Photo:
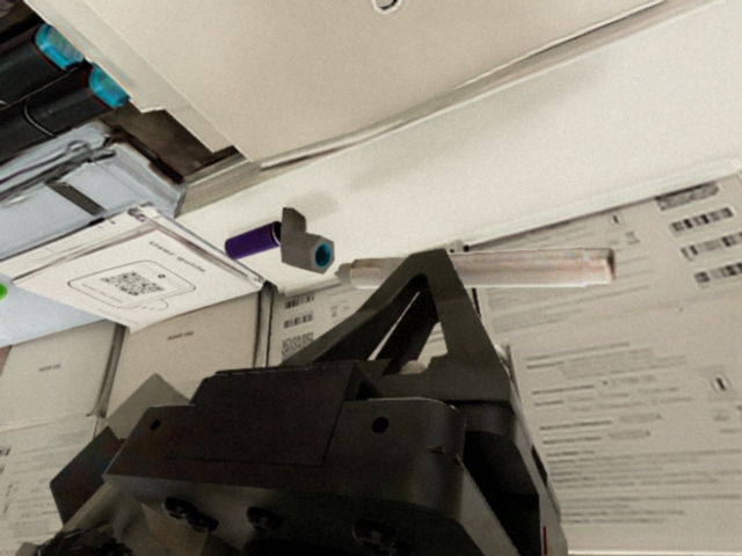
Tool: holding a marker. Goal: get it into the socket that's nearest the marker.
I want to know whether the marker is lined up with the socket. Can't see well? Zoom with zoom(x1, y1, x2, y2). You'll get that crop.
zoom(270, 200, 420, 350)
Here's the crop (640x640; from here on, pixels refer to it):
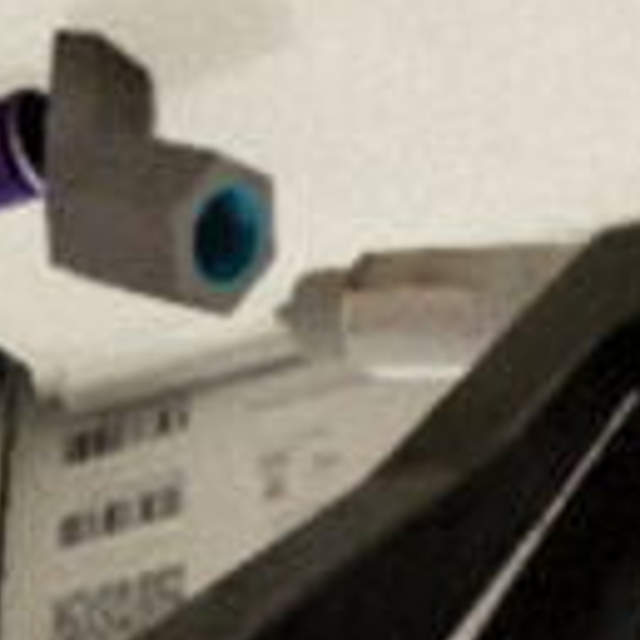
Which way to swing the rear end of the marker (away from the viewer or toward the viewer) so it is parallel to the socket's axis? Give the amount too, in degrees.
Away, 3°
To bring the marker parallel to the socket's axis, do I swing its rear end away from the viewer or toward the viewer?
Away
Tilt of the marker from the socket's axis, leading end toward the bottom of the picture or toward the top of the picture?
Down
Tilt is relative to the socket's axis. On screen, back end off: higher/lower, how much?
Higher, 12°
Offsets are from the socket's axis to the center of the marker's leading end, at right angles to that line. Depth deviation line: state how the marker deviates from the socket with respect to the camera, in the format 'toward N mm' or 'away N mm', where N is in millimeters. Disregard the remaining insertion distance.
toward 2 mm
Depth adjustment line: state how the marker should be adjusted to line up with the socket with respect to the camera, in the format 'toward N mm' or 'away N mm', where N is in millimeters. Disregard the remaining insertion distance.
away 2 mm
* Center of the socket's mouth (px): (226, 236)
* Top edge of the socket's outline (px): (238, 188)
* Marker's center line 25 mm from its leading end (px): (479, 309)
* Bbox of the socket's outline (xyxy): [193, 187, 259, 284]
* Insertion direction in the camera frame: [-0.81, -0.20, 0.55]
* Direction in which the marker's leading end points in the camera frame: [-0.82, 0.02, 0.57]
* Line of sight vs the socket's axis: 50°
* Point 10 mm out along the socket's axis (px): (298, 252)
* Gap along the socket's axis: 11 mm
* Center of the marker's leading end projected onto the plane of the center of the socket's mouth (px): (197, 295)
